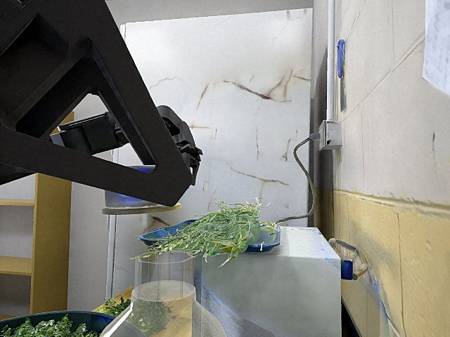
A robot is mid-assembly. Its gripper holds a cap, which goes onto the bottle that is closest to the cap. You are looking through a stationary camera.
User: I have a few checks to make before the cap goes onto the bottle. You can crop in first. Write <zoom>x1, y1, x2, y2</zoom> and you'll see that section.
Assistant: <zoom>40, 120, 250, 330</zoom>
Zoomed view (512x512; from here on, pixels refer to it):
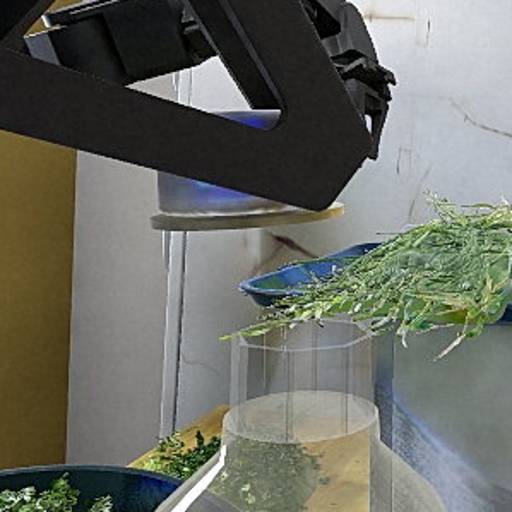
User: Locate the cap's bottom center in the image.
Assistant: (250, 218)
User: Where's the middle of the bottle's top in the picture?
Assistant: (303, 333)
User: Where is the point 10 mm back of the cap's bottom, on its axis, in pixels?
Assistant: (247, 161)
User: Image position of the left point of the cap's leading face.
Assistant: (150, 225)
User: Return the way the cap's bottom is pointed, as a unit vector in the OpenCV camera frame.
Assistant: [0.05, 1.00, -0.03]
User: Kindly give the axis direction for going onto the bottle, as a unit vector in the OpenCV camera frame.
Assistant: [-0.01, 1.00, -0.05]
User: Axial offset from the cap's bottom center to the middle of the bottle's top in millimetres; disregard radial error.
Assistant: 20.5 mm
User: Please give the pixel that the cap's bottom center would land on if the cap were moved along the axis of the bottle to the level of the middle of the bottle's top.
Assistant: (247, 337)
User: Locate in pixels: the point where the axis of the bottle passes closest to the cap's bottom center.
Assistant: (306, 217)
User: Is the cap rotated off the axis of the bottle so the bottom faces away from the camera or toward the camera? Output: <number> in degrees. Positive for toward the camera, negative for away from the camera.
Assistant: 0
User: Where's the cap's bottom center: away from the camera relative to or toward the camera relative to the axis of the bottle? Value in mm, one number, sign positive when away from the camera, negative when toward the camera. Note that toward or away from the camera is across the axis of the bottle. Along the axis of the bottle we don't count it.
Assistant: -1.6
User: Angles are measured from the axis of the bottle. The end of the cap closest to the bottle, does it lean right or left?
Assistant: It leans right.
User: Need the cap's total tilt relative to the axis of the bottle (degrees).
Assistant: 4°
